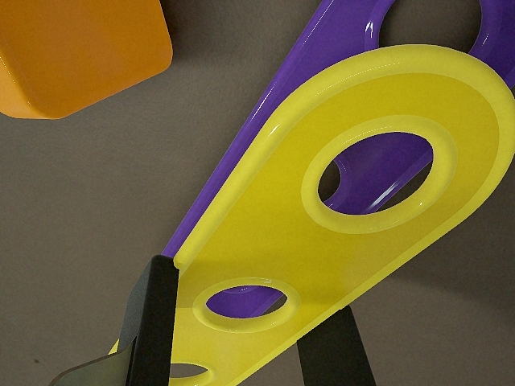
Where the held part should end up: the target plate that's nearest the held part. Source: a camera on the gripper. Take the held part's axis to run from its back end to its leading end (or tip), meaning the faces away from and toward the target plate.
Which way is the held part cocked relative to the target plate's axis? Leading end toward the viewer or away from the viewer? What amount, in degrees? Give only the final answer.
7° toward

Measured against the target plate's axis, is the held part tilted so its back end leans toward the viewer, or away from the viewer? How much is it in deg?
7° away

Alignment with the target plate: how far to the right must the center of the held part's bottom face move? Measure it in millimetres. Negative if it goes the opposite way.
0.3

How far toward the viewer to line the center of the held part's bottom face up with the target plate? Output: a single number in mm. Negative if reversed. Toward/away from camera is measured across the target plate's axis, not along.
-0.6

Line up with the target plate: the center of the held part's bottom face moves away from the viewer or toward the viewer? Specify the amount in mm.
0.6 mm away

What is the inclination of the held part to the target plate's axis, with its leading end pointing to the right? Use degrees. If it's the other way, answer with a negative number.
-14
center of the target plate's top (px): (261, 231)
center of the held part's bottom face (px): (246, 296)
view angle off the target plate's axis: 41°
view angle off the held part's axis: 59°
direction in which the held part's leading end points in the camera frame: [-0.08, -0.67, 0.73]
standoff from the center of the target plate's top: 30.1 mm
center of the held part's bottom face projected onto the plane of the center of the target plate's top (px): (260, 229)
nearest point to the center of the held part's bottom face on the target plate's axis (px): (247, 298)
